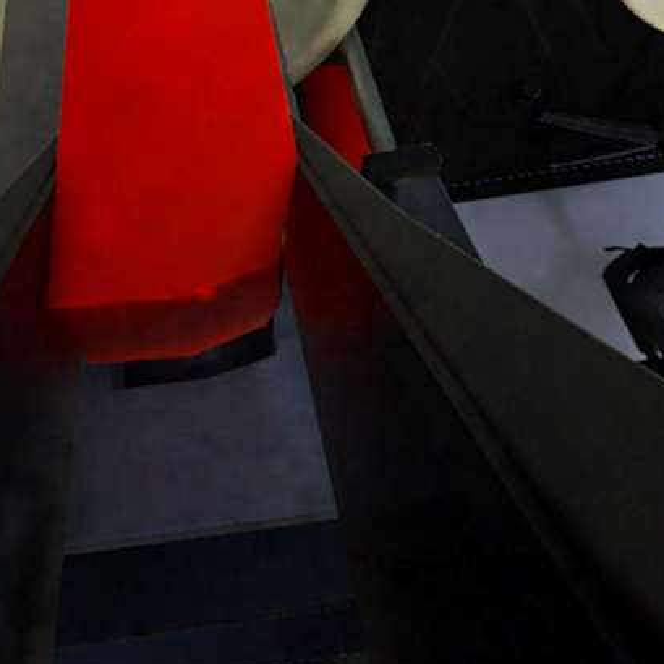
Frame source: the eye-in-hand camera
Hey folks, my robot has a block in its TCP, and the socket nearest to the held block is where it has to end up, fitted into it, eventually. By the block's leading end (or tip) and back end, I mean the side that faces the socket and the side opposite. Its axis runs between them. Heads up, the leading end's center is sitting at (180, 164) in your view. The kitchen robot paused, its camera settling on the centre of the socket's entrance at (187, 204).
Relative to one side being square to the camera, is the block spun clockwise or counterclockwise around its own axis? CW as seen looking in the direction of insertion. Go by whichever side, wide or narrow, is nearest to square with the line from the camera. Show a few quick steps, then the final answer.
Across its leading end, its midline runs from (94, 170) to (265, 157)
Square to the camera, that would run from (94, 173) to (265, 154)
So it's rolled about 2° clockwise
=> clockwise

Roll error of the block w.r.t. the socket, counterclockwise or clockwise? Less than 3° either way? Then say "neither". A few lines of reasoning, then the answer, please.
Across its leading end, its midline runs from (94, 170) to (265, 157)
Matched to the socket, that would run from (94, 173) to (265, 154)
So it's rolled about 2° clockwise
=> neither

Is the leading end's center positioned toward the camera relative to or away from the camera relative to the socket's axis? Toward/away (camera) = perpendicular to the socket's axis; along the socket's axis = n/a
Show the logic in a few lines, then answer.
Leading end at (180, 164), socket at (187, 204)
Gap along the axis ≈ 22.0 mm
Pushed straight in, it lands at (186, 213)
Its miss has a component of 9.1 px toward the camera
Scale that way ≈ 4.87 px/mm
Offset = 9.1 / 4.87 = 1.9 mm
=> toward

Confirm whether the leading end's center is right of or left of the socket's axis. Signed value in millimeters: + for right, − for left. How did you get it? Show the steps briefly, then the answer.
Leading end at (180, 164), socket at (187, 204)
Gap along the axis ≈ 22.0 mm
Pushed straight in, it lands at (186, 213)
Its miss has a component of 1.6 px left
Scale that way ≈ 5.06 px/mm
Offset = 1.6 / 5.06 = 0.3 mm
=> -0.3
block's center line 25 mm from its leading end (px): (172, 82)
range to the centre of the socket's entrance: 12.9 cm
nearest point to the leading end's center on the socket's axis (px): (181, 153)
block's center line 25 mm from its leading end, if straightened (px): (170, 83)
